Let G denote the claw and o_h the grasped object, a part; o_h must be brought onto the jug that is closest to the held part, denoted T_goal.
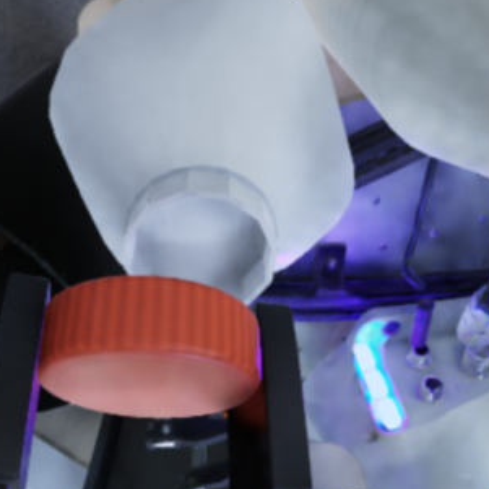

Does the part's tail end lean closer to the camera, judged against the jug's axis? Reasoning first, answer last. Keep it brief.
Leading end at (150, 324)
10 mm back along its center line: (146, 375)
If it were straight, that would be at (143, 363)
The difference has a component of 15.2 px farther from the camera
At about 3.87 px/mm, that's 15.2 / 3.87 = 3.9 mm
Its tail end leans asin(3.9 / 10) = 23° that way, so its leading end points closer to the camera
=> no
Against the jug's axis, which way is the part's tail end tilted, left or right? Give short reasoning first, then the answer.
Leading end at (150, 324)
10 mm back along its center line: (146, 375)
If it were straight, that would be at (143, 363)
The difference has a component of 4.7 px right
At about 5.75 px/mm, that's 4.7 / 5.75 = 0.8 mm
Its tail end leans asin(0.8 / 10) = 5° that way, so its leading end points left
=> right
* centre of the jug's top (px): (200, 259)
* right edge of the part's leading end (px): (256, 329)
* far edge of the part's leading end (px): (145, 362)
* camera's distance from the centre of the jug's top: 11.8 cm
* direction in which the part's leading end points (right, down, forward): [0.07, -0.79, 0.61]
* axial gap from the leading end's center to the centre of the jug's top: 22.7 mm
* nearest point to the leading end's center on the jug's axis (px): (195, 329)
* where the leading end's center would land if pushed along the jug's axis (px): (162, 256)
